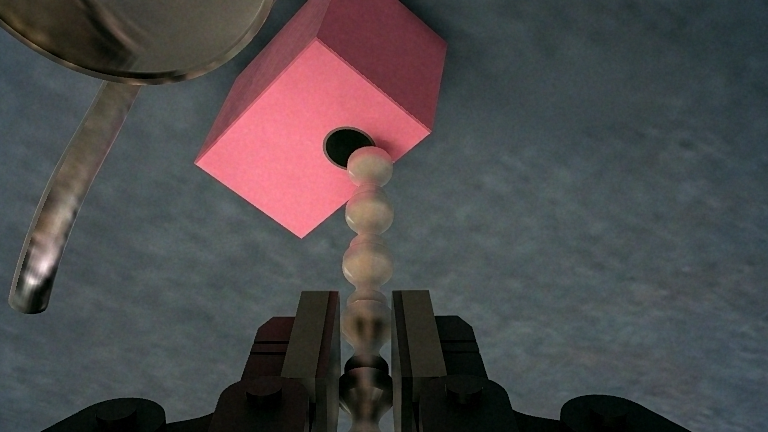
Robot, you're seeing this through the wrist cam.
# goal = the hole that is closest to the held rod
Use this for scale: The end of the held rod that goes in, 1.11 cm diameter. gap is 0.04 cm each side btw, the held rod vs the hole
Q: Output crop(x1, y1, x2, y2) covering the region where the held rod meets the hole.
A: crop(230, 70, 450, 290)
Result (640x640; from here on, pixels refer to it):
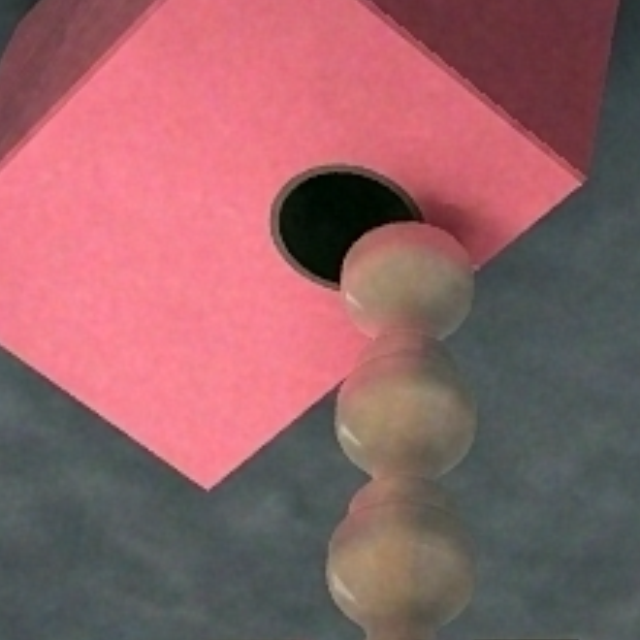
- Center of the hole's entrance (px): (347,229)
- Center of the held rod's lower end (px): (407,267)
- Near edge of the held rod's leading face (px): (422,217)
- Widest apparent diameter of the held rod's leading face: 131 px
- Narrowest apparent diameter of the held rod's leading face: 100 px
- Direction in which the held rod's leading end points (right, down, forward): [0.00, -0.69, 0.72]
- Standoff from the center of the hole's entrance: 0.36 cm
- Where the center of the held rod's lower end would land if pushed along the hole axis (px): (414,240)

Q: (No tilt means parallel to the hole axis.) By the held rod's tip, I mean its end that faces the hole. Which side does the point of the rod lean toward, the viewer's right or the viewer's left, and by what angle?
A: The viewer's left, 8°

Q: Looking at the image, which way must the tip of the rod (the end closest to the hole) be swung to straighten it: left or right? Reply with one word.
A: right

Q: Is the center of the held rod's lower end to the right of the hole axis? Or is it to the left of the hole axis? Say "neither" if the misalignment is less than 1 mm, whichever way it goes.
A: Right

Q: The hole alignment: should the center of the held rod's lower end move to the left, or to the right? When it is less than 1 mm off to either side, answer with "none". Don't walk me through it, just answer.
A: Left
